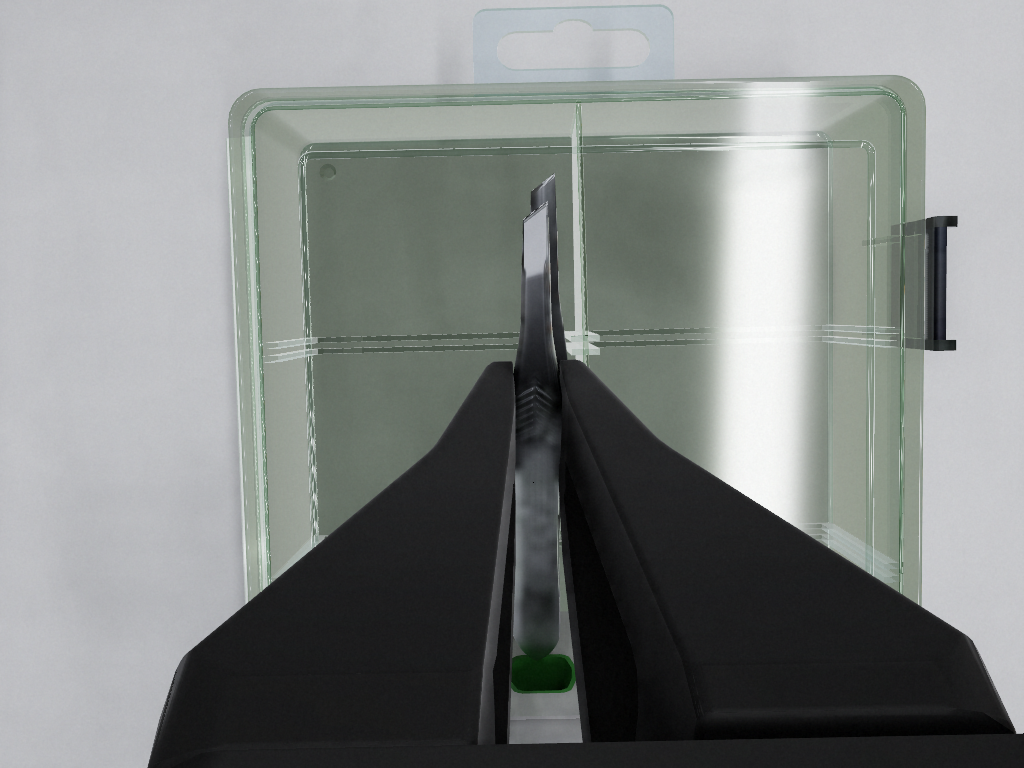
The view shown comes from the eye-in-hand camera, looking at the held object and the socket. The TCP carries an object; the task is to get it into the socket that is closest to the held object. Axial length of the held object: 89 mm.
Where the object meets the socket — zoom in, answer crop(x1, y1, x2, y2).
crop(430, 480, 670, 720)
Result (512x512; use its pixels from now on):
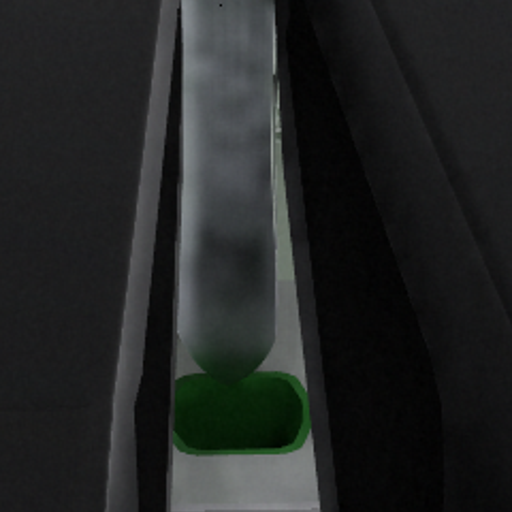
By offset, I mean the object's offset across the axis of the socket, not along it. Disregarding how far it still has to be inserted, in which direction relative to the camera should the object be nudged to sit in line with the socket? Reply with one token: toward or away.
toward
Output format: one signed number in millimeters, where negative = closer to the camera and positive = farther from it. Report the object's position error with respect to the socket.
2.5
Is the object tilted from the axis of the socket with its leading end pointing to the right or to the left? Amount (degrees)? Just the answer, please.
0°
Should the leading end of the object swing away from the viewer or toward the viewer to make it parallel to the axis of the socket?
Toward
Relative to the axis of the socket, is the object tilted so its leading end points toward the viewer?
No
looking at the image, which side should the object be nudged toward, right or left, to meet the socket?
right
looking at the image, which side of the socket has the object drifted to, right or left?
left
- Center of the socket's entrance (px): (235, 412)
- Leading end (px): (226, 375)
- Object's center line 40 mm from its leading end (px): (228, 25)
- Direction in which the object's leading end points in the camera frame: [0.01, 0.76, 0.65]
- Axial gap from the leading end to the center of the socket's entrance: 1.3 mm
